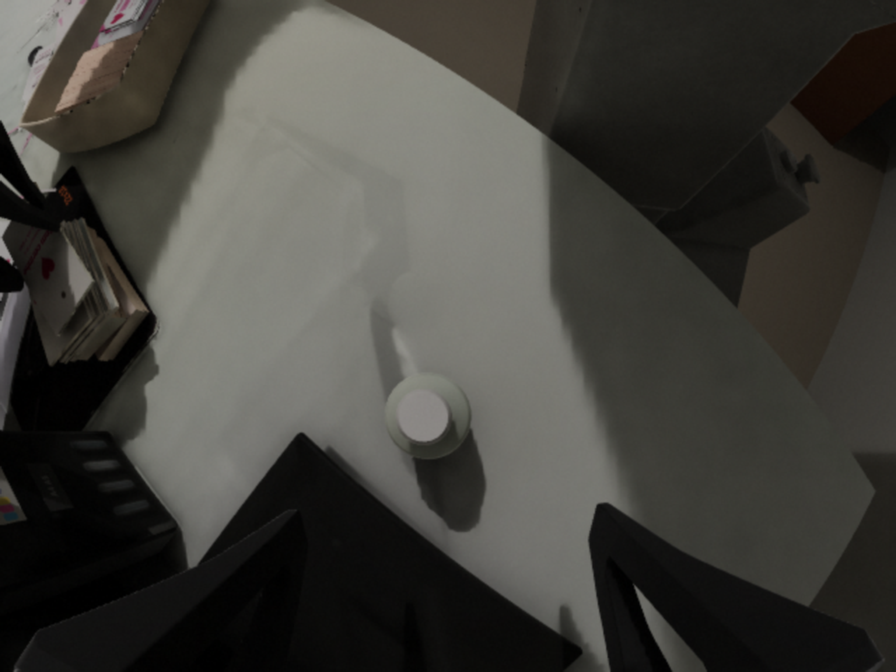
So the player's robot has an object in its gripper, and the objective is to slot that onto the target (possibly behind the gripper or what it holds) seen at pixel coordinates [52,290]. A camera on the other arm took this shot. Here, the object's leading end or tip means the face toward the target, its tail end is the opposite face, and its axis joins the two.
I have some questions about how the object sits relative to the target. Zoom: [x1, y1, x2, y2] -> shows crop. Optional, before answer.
[0, 60, 350, 410]
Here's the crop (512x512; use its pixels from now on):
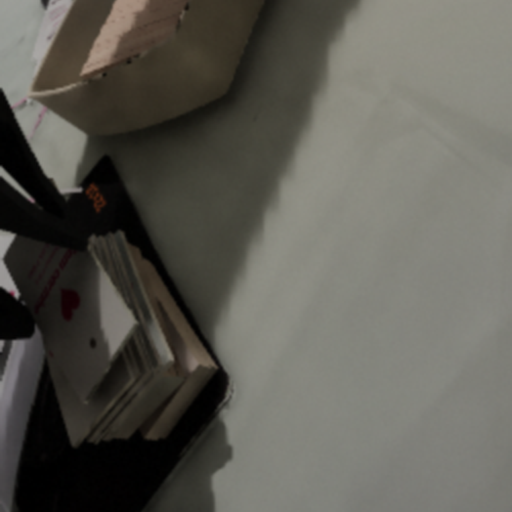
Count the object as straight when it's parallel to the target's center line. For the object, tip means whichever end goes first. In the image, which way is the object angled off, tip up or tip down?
Tip up
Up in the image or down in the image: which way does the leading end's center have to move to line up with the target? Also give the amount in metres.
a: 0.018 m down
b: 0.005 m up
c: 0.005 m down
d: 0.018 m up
a
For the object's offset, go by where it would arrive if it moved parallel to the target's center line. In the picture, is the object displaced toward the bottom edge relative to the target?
No
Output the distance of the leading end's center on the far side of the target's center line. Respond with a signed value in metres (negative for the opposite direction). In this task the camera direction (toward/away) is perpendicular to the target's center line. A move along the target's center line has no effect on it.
-0.008
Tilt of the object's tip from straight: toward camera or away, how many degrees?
Away, 9.7°
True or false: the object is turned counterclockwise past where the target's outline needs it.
True
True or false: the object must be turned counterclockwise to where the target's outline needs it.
False
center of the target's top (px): (76, 337)
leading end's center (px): (65, 289)
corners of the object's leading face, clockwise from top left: (53, 178), (139, 324), (87, 404), (6, 259)
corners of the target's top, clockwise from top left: (88, 236), (131, 379), (71, 448), (33, 302)
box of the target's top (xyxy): [33, 236, 131, 448]
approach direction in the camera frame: [0.01, 0.16, 0.99]
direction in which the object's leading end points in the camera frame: [-0.07, -0.17, 0.98]
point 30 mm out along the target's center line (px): (29, 319)
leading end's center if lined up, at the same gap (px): (43, 325)
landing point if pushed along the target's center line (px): (97, 302)
